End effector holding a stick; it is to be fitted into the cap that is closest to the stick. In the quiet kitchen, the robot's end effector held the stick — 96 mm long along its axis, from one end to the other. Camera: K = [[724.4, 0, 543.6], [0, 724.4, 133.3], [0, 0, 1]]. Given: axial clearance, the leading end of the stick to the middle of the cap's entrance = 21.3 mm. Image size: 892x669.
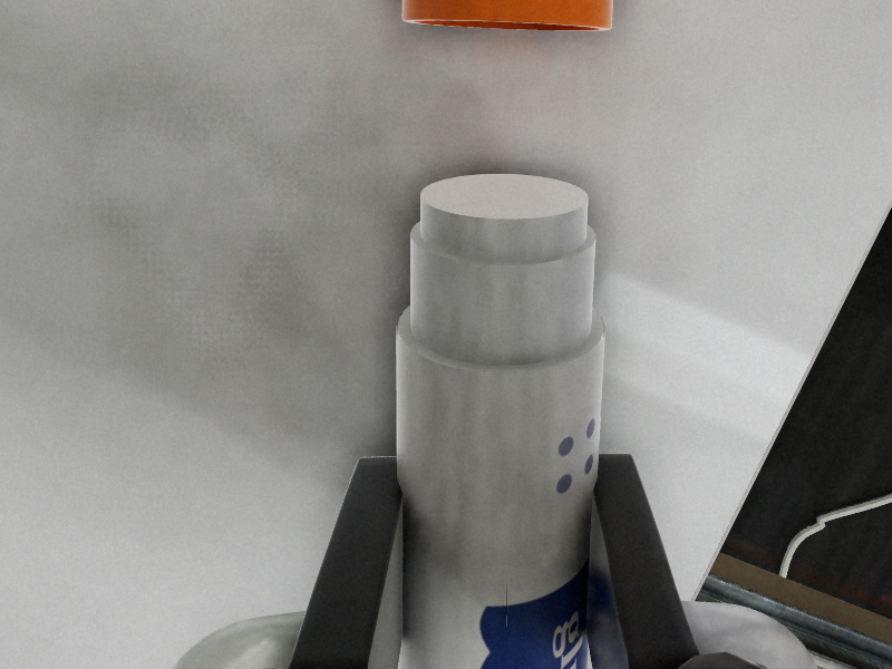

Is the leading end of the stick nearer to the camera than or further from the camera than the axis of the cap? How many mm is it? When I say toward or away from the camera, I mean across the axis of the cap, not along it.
Hard to tell from this view: somewhere between 12 mm nearer and 5 mm further. I'd look again from closer, or from another side.
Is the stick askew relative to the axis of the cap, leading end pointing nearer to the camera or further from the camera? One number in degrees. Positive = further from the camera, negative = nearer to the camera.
-4
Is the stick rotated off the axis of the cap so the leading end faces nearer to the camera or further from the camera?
nearer
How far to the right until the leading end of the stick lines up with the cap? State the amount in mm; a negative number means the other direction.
0
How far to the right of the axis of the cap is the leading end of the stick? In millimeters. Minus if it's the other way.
0
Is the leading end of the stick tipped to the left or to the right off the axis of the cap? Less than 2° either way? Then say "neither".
neither
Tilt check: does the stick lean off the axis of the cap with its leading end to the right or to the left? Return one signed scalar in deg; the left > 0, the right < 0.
0
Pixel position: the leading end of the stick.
[504, 193]
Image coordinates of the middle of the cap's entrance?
[507, 25]
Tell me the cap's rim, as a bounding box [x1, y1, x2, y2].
[414, 20, 600, 30]
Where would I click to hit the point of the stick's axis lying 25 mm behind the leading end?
[500, 375]
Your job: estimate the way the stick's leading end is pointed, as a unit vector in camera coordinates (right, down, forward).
[0.03, -0.98, -0.18]
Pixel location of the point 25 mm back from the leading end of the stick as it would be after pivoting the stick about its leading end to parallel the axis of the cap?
[498, 382]
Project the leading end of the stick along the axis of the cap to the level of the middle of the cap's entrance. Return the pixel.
[510, 24]
